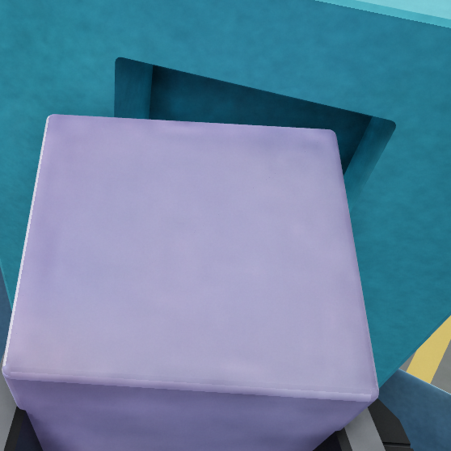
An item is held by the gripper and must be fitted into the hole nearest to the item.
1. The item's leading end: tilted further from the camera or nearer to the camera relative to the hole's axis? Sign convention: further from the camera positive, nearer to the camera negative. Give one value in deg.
-2
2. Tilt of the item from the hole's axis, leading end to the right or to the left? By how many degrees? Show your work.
Leading end at [176, 209]
50 mm back along its center line: [170, 437]
If it were straight, that would be at [92, 415]
The difference has a component of 81.3 px to the right
At about 5.81 px/mm, that's 81.3 / 5.81 = 14.0 mm
Its tail end leans asin(14.0 / 50) = 16° that way, so its leading end points to the left
=> 16° left
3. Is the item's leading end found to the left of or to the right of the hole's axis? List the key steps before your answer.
Leading end at [176, 209], hole at [225, 189]
Gap along the axis ≈ 8.8 mm
Pushed straight in, it lands at [187, 181]
Its miss has a component of 37.9 px to the left
Scale that way ≈ 4.57 px/mm
Offset = 37.9 / 4.57 = 8.3 mm
=> left
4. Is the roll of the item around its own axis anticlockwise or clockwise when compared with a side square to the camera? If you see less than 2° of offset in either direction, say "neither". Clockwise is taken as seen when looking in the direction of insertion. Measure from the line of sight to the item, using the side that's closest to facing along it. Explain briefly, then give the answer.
Across its leading end, its midline runs from [59, 203] to [295, 215]
Square to the camera, that would run from [60, 209] to [297, 209]
So it's rolled about 4° clockwise
=> clockwise
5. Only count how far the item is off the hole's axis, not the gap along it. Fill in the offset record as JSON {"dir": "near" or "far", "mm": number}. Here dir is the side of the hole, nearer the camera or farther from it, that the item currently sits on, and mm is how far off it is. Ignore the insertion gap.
{"dir": "far", "mm": 1.4}
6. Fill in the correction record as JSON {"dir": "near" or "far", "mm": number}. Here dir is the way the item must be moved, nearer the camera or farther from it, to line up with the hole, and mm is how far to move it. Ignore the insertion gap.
{"dir": "near", "mm": 1.4}
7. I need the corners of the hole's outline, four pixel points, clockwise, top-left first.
[115, 55], [398, 122], [308, 290], [112, 233]
